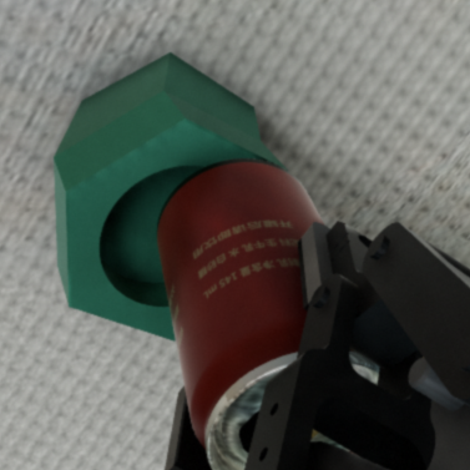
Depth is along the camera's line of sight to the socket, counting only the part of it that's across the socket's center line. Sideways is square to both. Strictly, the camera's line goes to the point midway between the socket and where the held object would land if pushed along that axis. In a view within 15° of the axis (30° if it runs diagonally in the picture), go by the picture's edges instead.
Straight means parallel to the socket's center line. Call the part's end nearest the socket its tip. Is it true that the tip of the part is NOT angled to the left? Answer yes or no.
yes

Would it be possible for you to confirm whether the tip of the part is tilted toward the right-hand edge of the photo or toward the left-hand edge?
It is tilted toward the right-hand edge.

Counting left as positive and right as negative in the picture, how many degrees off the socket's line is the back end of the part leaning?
9.2°

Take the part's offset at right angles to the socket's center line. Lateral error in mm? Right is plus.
18 mm
